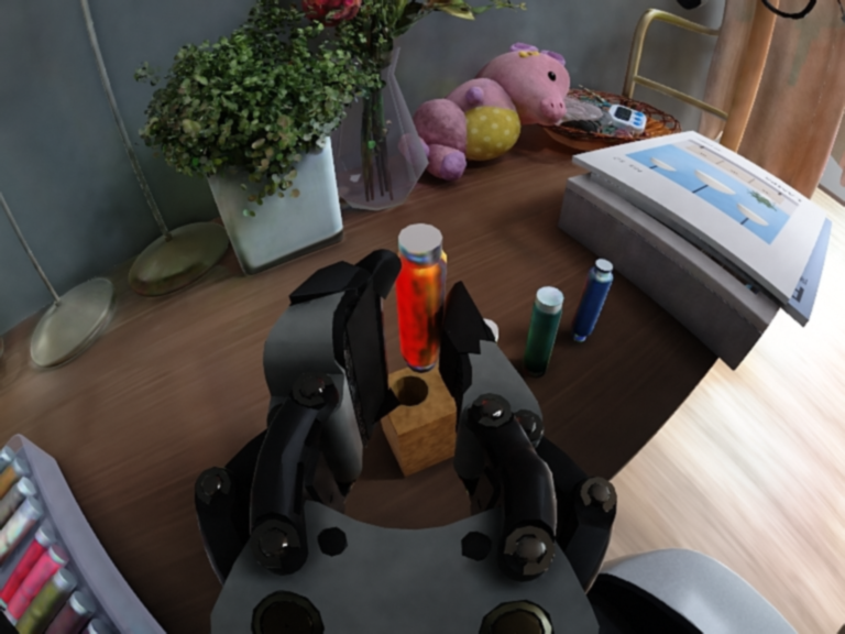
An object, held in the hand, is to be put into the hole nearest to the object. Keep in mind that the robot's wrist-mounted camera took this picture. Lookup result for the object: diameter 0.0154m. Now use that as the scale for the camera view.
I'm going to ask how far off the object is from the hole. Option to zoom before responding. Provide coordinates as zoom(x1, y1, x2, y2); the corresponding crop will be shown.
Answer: zoom(320, 280, 550, 510)
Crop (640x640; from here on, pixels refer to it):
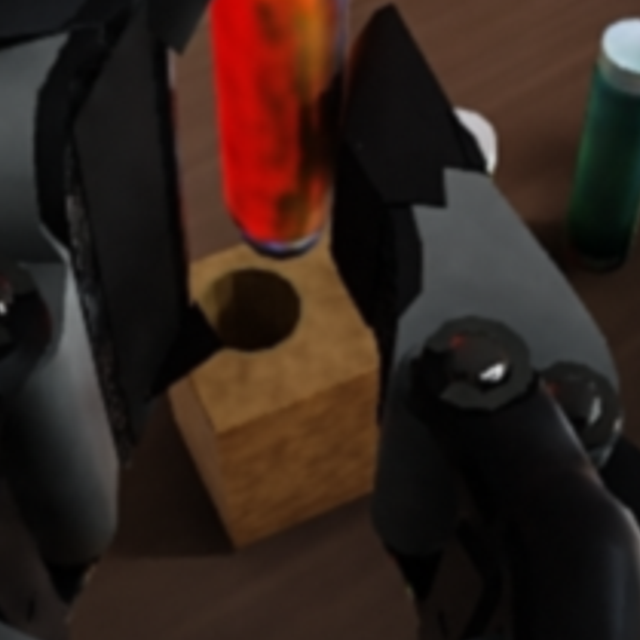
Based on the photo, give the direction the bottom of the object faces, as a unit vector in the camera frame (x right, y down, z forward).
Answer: [0.00, 0.62, 0.79]
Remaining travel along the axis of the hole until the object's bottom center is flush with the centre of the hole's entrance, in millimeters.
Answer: 21.8 mm
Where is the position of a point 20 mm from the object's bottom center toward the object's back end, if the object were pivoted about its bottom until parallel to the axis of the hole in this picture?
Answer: (277, 129)
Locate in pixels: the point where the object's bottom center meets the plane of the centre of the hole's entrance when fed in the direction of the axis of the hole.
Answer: (285, 306)
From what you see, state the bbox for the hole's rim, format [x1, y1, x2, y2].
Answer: [200, 268, 300, 352]
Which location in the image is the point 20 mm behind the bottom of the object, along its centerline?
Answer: (280, 141)
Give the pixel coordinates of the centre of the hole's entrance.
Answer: (250, 309)
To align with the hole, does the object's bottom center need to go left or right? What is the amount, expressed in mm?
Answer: Left, 5.5 mm
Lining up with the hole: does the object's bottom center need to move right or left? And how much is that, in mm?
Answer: Left, 5.5 mm
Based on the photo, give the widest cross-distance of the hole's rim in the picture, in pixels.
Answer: 101 px
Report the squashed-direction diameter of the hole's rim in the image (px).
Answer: 83 px
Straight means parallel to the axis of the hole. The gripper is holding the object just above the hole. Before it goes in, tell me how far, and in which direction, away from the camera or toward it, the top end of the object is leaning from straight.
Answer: 6 degrees, toward the camera
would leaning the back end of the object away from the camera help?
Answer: yes
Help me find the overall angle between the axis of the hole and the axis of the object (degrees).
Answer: 6 degrees
